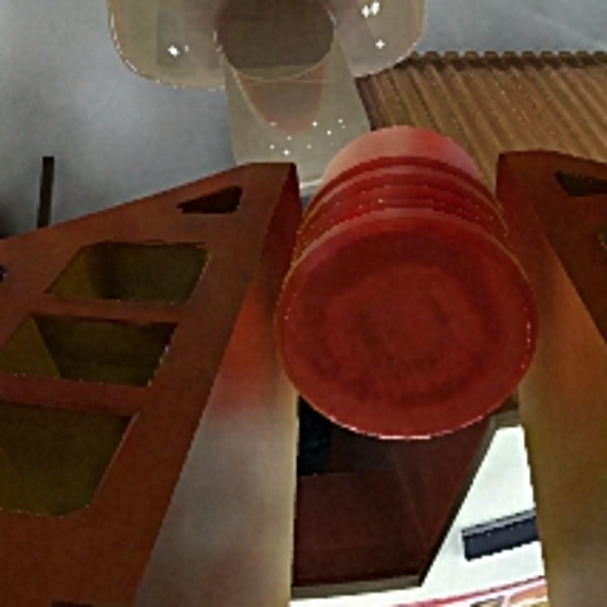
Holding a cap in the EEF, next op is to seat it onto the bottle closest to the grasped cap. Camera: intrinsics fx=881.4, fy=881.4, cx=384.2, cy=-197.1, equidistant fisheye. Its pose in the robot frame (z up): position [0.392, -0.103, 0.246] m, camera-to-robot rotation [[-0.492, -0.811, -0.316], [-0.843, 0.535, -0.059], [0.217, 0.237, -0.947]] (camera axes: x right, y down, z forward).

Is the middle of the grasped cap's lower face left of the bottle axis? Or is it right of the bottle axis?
Right

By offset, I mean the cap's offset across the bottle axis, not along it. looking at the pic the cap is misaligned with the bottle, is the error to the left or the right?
to the right
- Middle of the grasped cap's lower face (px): (401, 204)
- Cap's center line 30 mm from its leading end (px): (405, 308)

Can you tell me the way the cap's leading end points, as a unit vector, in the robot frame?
[-0.42, 0.00, -0.91]
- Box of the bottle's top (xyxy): [231, 83, 371, 196]
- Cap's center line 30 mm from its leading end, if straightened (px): (474, 387)

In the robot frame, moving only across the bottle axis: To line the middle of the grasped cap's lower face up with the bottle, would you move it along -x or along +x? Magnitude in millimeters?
+x, 7.1 mm
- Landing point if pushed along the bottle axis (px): (379, 146)
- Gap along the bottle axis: 12.8 mm

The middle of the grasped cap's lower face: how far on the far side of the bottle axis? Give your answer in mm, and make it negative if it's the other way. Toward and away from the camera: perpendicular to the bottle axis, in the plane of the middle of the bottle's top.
4.3

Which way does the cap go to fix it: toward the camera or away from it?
Toward the camera, 4.3 mm.
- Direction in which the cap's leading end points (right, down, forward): [0.01, 0.12, 0.99]
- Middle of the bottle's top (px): (302, 142)

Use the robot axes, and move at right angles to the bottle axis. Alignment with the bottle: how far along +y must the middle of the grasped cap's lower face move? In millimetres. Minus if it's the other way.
7.9

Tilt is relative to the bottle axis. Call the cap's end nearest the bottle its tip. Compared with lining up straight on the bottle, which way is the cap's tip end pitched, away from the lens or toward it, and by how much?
Away from the lens, 24°

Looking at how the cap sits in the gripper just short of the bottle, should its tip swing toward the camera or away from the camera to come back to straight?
Its tip should swing 24° toward the camera.
